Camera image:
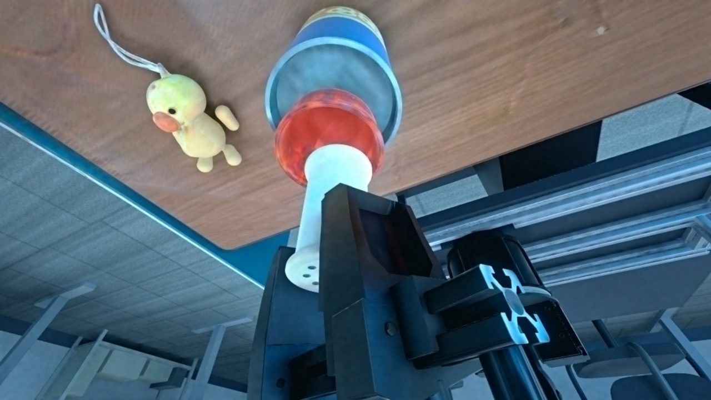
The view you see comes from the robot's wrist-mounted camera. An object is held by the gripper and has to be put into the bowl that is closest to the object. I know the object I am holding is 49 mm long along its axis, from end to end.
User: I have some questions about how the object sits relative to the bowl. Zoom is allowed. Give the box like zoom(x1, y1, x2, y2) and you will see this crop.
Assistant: zoom(220, 50, 440, 270)
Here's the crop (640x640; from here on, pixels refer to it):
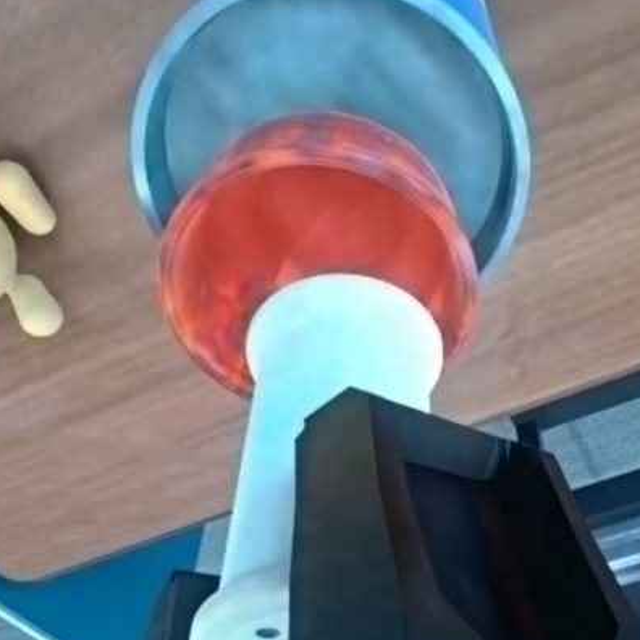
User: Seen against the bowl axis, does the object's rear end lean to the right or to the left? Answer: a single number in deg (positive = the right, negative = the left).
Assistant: 0
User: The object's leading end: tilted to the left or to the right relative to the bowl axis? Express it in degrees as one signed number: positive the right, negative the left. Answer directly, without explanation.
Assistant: 0
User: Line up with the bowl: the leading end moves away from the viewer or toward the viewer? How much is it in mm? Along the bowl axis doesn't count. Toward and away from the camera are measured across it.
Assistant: Toward, 6 mm
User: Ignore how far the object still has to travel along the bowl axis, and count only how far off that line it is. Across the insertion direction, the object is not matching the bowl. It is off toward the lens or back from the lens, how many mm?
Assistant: Back from the lens, 6 mm.
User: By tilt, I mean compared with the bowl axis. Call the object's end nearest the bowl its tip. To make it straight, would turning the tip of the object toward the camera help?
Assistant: No
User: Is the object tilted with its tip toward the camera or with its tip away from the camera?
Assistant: It's tilted 4° with its tip toward the camera.
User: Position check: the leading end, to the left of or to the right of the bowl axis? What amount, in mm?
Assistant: Right, 5 mm
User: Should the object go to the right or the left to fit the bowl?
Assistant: It should go to the left.
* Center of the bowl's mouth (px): [318, 304]
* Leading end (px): [345, 352]
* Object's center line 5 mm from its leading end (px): [343, 375]
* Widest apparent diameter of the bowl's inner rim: 293 px
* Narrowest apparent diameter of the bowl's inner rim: 241 px
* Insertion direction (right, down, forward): [0.00, -0.70, 0.72]
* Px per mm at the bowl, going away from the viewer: 5.6
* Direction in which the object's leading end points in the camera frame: [0.00, -0.75, 0.66]
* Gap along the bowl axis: 3 mm
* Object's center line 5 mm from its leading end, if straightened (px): [343, 373]
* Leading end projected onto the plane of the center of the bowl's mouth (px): [346, 340]
